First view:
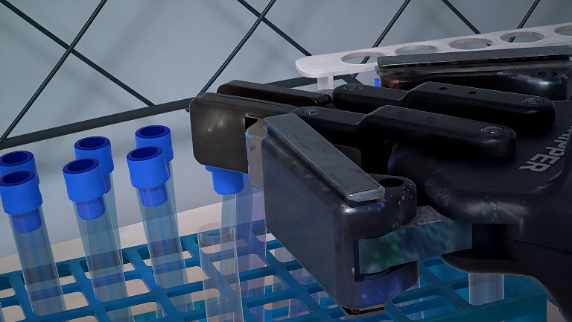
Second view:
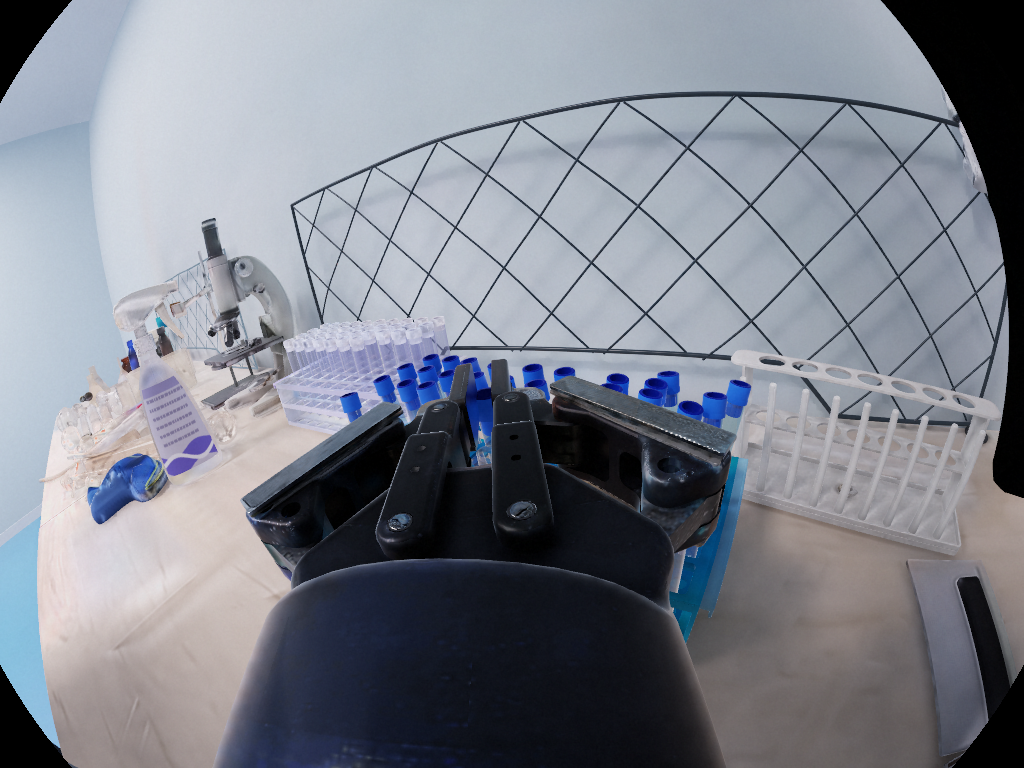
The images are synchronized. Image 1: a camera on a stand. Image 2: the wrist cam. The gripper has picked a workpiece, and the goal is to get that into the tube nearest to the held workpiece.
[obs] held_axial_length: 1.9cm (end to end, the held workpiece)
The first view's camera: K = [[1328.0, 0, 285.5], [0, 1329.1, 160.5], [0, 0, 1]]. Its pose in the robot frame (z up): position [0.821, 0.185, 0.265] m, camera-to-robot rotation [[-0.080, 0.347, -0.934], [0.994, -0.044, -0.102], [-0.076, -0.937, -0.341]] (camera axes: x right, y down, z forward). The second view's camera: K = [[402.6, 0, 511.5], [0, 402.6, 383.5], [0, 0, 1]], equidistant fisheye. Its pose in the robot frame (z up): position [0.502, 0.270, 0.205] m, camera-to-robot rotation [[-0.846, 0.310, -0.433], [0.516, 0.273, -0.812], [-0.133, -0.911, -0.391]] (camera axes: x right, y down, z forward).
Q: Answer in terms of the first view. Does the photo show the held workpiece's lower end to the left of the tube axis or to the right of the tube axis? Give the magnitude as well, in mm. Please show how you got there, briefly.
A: Lower end at [229, 189], tube at [215, 229]
Gap along the axis ≈ 12.6 mm
Pushed straight in, it lands at [233, 226]
Its miss has a component of 18.1 px to the right
Scale that way ≈ 3.17 px/mm
Offset = 18.1 / 3.17 = 5.7 mm
Final answer: 5.7 mm right

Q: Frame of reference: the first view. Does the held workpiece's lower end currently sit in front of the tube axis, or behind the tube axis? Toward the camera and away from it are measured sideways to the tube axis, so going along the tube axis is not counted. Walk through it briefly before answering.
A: The first view: lower end at [229, 189], tube at [215, 229]
The second view: lower end at [493, 431], tube at [488, 451]
Let g be the gap along the axis, d the offset away from the first view's camera, and s the offset to the right in the first view
s ≈ 5.7 mm
In the first view it looks 12.1 mm out along the axis: 0.92 g + 0.38 d = 12.1
In the second view it looks 4.0 mm across the axis (right is positive): 0.85 d + 0.53 s = 4.0
Solving: g = 12.7 mm, d = 1.2 mm
Final answer: behind
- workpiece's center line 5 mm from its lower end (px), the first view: [227, 174]
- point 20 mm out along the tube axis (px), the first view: [209, 170]
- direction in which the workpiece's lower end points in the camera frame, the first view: [0.11, 0.93, 0.34]
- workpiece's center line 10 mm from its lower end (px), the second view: [489, 411]
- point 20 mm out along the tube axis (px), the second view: [481, 414]
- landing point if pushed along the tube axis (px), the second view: [497, 454]

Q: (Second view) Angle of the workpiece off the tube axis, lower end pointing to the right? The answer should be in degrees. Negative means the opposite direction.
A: 1
